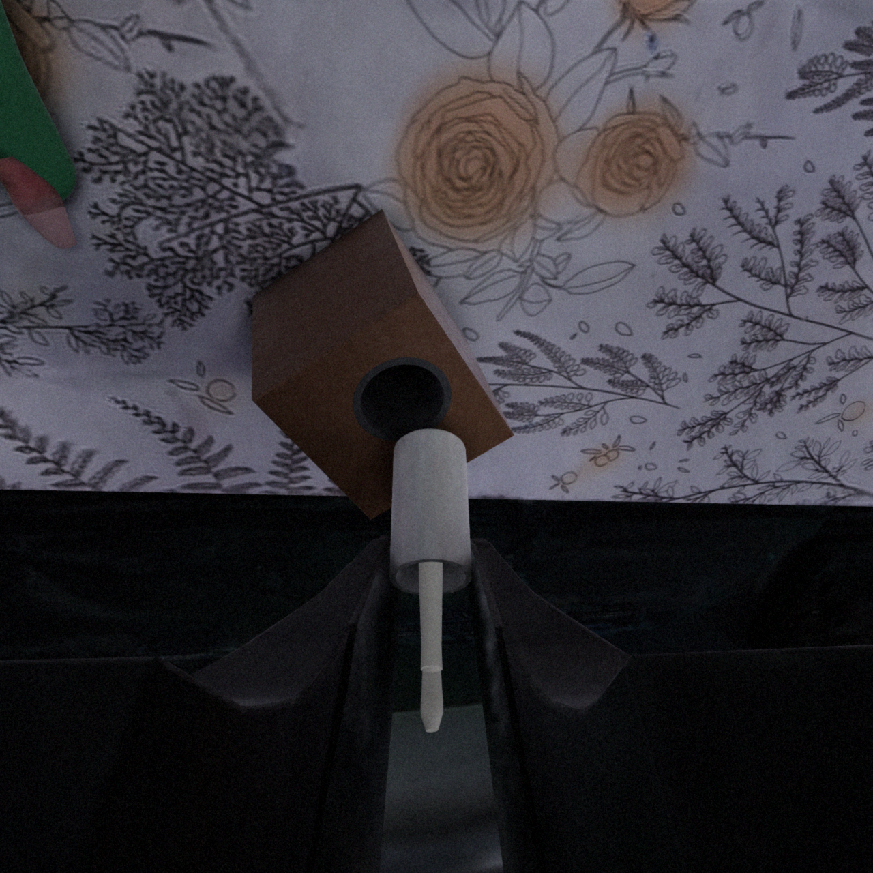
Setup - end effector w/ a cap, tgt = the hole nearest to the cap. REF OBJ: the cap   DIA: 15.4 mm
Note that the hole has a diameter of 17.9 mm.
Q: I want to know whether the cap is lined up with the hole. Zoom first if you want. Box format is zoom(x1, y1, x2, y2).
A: zoom(250, 290, 710, 750)
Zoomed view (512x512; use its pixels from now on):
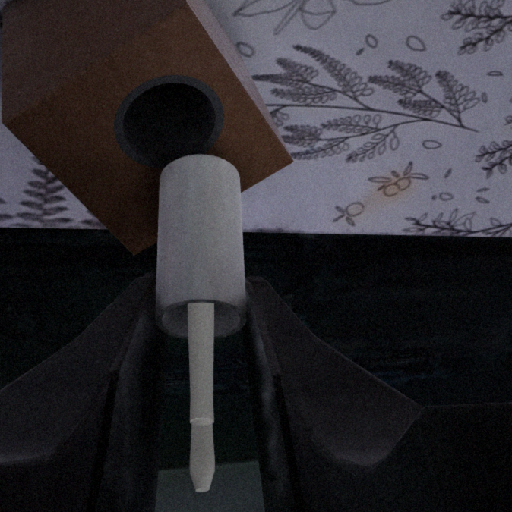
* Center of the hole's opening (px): [169, 123]
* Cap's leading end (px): [199, 176]
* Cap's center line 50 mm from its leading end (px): [201, 438]
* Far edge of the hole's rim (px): [181, 158]
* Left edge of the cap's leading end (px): [160, 181]
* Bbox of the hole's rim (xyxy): [122, 83, 215, 161]
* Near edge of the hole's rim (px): [157, 85]
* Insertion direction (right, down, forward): [-0.21, -0.59, 0.78]
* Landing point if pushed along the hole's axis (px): [193, 158]
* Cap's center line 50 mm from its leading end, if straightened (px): [269, 389]
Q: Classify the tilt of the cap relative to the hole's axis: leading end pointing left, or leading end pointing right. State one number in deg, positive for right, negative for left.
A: 14
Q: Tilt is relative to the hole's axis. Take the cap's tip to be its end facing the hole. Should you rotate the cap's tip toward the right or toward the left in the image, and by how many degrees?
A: Toward the left, 14°
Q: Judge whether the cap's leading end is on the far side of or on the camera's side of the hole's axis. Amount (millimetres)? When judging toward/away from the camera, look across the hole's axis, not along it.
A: Far side, 9.9 mm
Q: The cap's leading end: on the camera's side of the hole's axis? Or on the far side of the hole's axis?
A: Far side
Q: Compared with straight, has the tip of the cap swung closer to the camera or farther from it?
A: closer
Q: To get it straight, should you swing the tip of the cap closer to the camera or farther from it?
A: farther
